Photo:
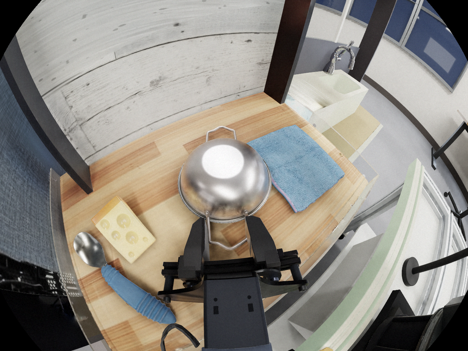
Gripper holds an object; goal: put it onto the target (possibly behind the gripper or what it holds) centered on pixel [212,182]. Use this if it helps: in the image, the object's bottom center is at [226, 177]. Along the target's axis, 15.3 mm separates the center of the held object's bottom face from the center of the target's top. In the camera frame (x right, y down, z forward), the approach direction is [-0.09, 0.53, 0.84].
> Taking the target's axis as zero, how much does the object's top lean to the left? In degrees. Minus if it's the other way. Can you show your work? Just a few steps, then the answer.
Bottom at [226, 177]
20 mm back along its center line: [225, 166]
If it were straight, that would be at [227, 166]
The difference has a component of 2.0 px to the left
At about 1.07 px/mm, that's 2.0 / 1.07 = 1.9 mm
Its top leans asin(1.9 / 20) = 5° that way, so its bottom points to the right
=> 5
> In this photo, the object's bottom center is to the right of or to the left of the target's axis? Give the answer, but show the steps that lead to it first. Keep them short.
Bottom at [226, 177], target at [212, 182]
Gap along the axis ≈ 15.3 mm
Pushed straight on, it lands at [225, 184]
Its miss has a component of 13.6 px to the right
Scale that way ≈ 0.91 px/mm
Offset = 13.6 / 0.91 = 14.9 mm
=> right
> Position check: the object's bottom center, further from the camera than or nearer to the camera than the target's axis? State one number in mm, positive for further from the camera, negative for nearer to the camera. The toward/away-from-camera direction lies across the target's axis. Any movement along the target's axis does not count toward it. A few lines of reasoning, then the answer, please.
Bottom at [226, 177], target at [212, 182]
Gap along the axis ≈ 15.3 mm
Pushed straight on, it lands at [225, 184]
Its miss has a component of 2.0 px nearer to the camera
Scale that way ≈ 0.79 px/mm
Offset = 2.0 / 0.79 = 2.5 mm
=> -2.5
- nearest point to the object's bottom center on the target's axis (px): [212, 174]
